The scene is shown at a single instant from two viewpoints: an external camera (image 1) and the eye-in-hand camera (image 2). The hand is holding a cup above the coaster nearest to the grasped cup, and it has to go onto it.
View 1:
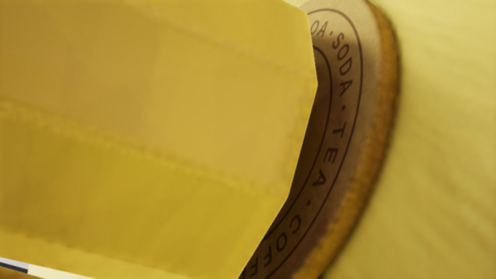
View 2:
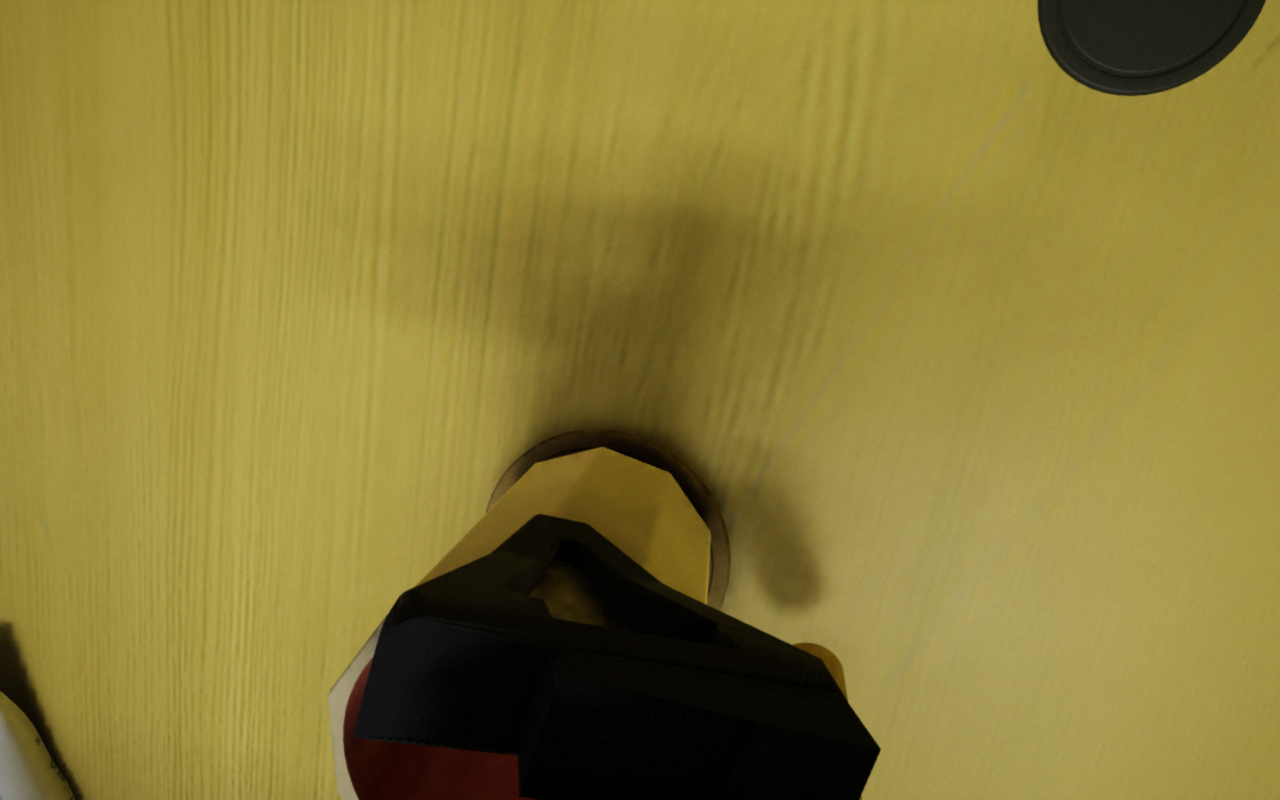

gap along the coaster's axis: 8.7 mm
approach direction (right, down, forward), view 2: [0.21, -0.20, 0.96]
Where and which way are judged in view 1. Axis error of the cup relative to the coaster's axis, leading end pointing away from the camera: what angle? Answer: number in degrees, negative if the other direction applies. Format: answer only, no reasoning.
-2
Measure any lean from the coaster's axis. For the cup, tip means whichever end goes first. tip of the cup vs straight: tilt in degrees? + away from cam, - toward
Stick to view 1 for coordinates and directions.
-2°
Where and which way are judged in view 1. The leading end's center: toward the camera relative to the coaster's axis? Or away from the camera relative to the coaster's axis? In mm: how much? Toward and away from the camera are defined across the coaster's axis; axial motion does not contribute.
toward, 5.6 mm
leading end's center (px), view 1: (237, 149)
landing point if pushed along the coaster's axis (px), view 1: (264, 161)
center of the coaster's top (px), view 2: (600, 556)
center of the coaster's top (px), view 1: (262, 146)
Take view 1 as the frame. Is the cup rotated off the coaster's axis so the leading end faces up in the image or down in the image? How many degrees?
up, 4°
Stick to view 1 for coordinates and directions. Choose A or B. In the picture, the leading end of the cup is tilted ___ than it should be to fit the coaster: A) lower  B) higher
B
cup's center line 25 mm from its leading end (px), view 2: (586, 586)
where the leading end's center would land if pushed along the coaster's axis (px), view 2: (608, 542)
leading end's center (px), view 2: (602, 552)
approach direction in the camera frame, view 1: [0.85, 0.37, 0.38]
